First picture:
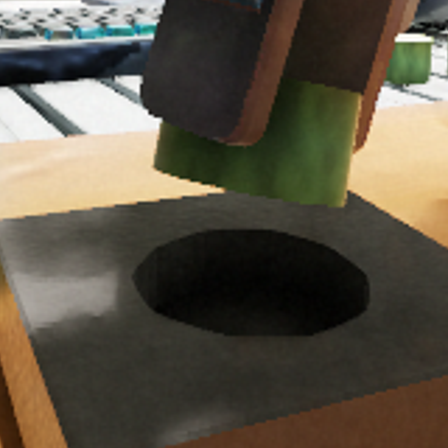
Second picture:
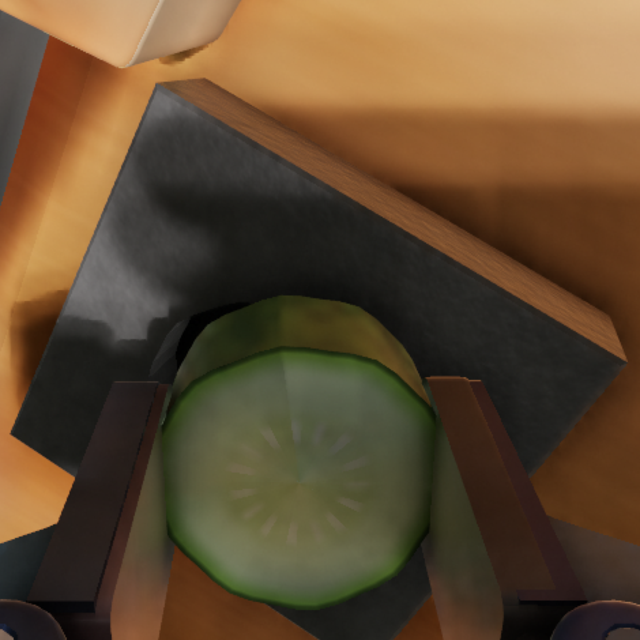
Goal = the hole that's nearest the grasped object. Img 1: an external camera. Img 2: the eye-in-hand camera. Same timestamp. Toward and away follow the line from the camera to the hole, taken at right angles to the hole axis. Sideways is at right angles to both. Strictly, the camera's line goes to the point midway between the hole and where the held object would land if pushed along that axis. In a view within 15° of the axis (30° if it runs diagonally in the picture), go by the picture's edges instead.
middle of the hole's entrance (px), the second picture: (258, 414)
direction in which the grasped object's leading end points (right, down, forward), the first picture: [-0.18, 0.98, -0.10]
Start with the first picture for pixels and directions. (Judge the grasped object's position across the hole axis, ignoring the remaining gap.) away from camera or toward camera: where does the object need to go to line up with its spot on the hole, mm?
toward camera, 13 mm
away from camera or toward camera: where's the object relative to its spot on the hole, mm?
away from camera, 13 mm
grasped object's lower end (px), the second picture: (296, 410)
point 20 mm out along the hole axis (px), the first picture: (255, 163)
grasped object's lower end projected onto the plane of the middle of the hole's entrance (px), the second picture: (315, 377)
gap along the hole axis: 12 mm
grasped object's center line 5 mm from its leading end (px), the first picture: (253, 157)
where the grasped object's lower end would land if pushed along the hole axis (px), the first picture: (246, 244)
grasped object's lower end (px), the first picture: (248, 184)
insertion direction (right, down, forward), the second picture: [0.29, -0.30, 0.91]
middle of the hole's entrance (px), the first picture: (251, 275)
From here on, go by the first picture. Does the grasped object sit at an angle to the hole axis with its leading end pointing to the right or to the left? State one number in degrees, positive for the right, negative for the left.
-8
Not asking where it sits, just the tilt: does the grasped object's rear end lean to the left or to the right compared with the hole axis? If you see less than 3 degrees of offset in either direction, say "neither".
right
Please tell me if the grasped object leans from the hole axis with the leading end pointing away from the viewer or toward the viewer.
toward
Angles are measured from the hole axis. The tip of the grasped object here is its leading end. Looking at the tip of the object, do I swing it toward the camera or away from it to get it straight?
Away
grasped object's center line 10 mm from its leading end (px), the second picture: (297, 443)
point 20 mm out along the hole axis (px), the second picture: (215, 478)
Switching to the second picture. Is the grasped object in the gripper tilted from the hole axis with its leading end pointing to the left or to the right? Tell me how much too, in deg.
13 degrees left
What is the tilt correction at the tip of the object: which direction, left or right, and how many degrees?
Right, 13°
